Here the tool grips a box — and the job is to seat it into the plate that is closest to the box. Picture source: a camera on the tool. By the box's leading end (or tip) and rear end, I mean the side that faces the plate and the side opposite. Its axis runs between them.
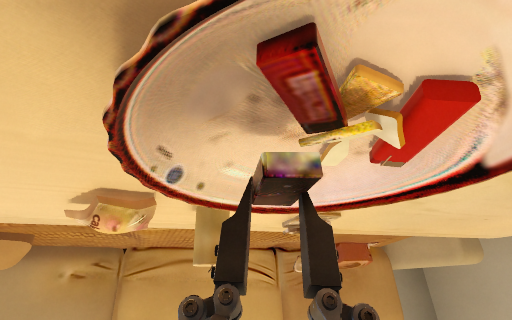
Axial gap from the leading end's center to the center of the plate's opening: 5 mm
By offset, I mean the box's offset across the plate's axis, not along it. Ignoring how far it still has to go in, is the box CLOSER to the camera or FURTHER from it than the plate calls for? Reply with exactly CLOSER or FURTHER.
CLOSER
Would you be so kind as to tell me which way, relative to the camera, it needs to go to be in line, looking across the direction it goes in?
Away from the camera
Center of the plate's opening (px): (329, 166)
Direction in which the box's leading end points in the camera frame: [-0.04, -0.90, 0.44]
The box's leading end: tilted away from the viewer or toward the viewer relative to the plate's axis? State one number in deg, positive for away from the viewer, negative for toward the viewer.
0
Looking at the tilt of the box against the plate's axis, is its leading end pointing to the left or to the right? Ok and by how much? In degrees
0°
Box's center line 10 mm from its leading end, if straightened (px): (280, 188)
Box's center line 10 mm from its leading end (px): (280, 188)
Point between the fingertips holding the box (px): (275, 177)
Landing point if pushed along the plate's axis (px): (278, 162)
